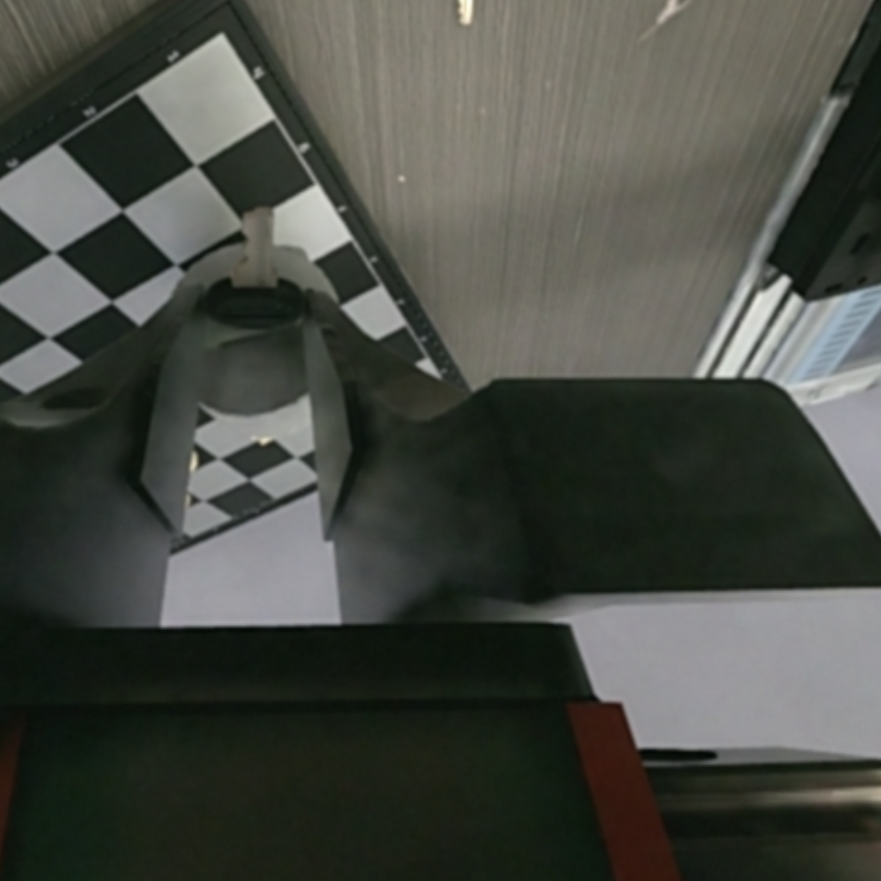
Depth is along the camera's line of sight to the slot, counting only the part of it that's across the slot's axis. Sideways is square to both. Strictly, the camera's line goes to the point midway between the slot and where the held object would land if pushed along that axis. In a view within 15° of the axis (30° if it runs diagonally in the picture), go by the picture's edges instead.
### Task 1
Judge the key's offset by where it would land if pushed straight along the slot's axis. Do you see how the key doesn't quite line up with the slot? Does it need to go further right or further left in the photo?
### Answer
It needs to go further left.

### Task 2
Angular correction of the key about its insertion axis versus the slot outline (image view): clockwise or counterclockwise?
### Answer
counterclockwise

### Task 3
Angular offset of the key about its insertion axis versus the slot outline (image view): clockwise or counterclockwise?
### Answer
clockwise

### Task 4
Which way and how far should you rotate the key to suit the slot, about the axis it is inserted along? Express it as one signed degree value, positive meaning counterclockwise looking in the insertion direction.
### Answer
+11°

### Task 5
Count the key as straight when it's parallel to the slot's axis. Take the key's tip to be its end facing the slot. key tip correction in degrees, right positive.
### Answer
7

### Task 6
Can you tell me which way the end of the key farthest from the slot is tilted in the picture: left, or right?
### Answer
Right

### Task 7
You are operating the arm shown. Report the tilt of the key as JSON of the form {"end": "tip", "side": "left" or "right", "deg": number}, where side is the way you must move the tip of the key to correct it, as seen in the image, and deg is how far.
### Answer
{"end": "tip", "side": "right", "deg": 7}
